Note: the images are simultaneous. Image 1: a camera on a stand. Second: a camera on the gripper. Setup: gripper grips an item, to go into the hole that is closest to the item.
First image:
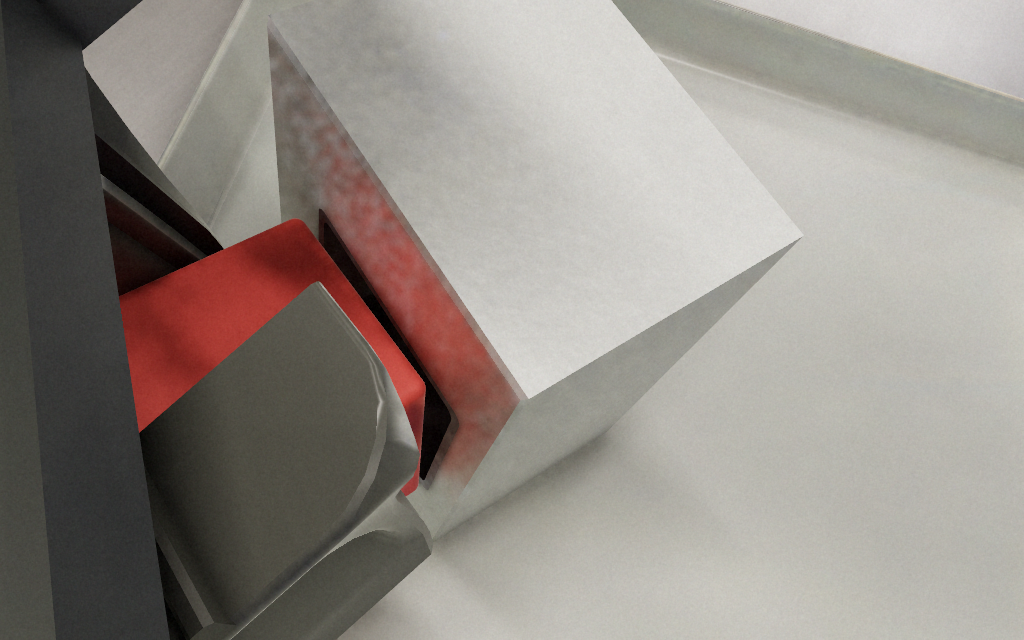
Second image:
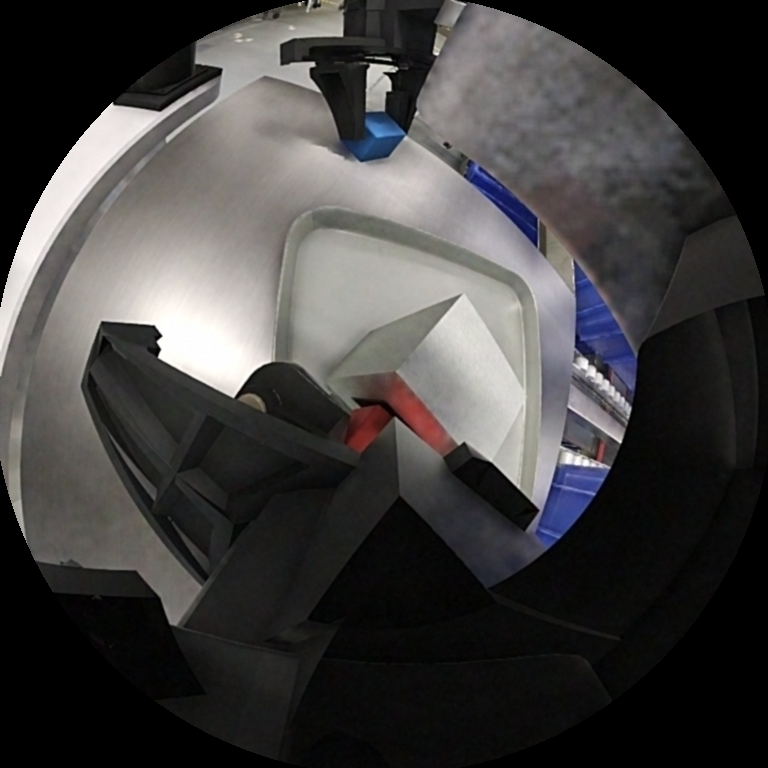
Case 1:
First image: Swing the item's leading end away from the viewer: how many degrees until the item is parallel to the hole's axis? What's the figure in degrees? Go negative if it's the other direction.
-1

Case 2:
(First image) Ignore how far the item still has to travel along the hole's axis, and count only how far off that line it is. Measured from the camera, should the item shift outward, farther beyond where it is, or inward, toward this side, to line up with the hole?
Outward

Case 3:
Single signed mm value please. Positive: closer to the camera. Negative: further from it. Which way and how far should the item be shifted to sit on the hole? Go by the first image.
-3.7

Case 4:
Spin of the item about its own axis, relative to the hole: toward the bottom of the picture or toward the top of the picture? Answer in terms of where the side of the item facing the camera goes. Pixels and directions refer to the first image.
up
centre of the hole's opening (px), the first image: [378, 362]
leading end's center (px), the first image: [364, 358]
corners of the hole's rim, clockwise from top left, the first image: [324, 218], [452, 416], [423, 482], [322, 321]
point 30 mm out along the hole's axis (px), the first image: [208, 451]
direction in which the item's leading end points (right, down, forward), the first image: [0.80, -0.45, 0.40]
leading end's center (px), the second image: [391, 429]
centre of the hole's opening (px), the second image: [391, 425]
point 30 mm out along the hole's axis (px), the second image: [353, 470]
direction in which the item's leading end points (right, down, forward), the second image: [0.60, -0.72, 0.34]
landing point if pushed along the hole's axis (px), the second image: [394, 425]
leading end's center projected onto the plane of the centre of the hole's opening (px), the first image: [378, 351]
